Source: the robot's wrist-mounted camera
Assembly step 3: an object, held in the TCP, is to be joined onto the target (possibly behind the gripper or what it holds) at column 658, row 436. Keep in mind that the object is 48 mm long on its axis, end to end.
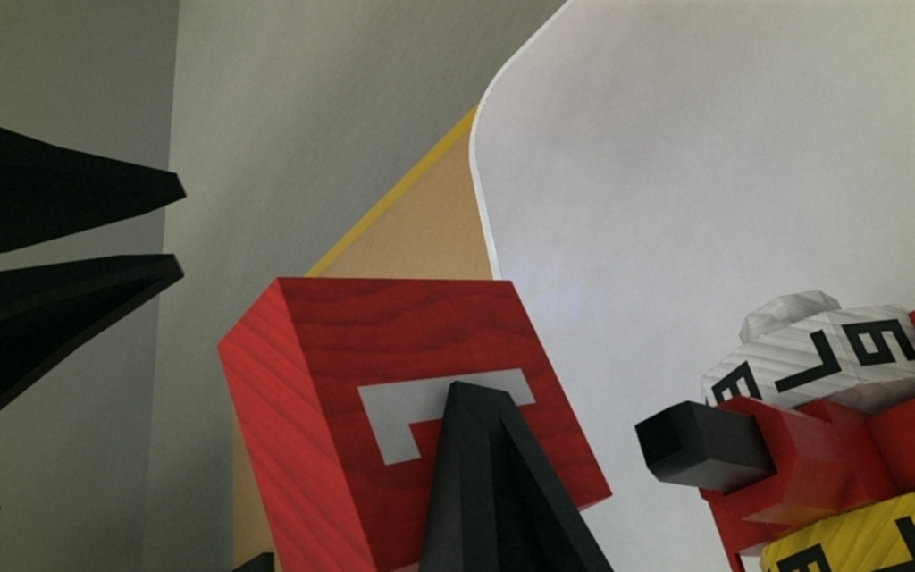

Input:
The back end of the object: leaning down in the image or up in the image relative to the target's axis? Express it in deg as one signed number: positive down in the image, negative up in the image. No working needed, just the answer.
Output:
+13.5

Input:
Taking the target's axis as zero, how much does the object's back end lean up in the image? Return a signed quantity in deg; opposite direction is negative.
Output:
-13.5

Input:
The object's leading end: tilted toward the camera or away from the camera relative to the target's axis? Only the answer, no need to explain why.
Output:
away

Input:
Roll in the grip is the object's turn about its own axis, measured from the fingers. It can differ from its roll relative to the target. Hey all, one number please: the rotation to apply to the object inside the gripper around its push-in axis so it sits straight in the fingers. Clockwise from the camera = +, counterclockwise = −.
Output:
5.4°

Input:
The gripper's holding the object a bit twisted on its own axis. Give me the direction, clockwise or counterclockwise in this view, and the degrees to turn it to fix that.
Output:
Clockwise, 5.4°

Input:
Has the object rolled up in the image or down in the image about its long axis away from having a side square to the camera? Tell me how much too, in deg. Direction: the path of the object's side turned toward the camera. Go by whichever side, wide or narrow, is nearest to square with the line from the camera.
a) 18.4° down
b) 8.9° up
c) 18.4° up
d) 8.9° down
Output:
c

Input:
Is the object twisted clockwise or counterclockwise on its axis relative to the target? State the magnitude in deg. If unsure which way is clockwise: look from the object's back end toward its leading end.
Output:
counterclockwise, 6.1°

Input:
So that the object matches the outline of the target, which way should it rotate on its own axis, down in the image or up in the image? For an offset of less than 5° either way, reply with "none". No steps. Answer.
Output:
down

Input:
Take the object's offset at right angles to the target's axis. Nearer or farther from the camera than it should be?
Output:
farther
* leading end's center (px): (522, 405)
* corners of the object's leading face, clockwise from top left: (447, 332), (512, 279), (614, 494), (533, 535)
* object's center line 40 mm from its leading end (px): (336, 437)
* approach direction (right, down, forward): [0.76, 0.24, 0.60]
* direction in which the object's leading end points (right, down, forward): [0.70, 0.00, 0.72]

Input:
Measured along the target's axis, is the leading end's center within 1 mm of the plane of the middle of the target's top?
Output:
no
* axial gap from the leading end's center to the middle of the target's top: 28.1 mm
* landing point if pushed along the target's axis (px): (625, 427)
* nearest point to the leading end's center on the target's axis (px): (555, 415)
